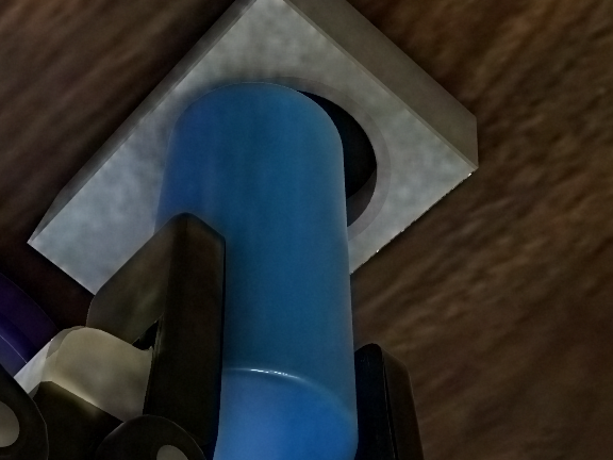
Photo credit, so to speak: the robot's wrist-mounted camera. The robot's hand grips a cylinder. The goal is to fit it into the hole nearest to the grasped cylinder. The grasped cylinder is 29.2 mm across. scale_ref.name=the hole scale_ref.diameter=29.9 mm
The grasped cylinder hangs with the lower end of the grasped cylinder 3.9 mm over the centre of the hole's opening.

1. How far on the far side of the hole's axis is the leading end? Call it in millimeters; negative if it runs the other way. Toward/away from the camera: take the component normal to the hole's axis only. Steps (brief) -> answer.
Leading end at (255, 152), hole at (289, 169)
Gap along the axis ≈ 3.9 mm
Pushed straight in, it lands at (259, 141)
Its miss has a component of 17.1 px closer to the camera
Scale that way ≈ 5.1 px/mm
Offset = 17.1 / 5.1 = 3.4 mm
So: -3.4
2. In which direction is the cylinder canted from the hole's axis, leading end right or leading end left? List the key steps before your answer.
Leading end at (255, 152)
50 mm back along its center line: (242, 383)
If it were straight, that would be at (192, 335)
The difference has a component of 62.5 px right
At about 7.79 px/mm, that's 62.5 / 7.79 = 8.0 mm
Its tail end leans asin(8.0 / 50) = 9° that way, so its leading end points left
So: left
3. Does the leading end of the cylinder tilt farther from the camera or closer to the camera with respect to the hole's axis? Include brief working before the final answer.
If it were straight, the cylinder would be seen about 29° from end-on
It's seen about 37° from end-on
Its tail end leans 37 - 29 = 8° farther from the camera, so its leading end points closer to the camera
So: closer
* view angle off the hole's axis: 30°
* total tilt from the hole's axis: 12°
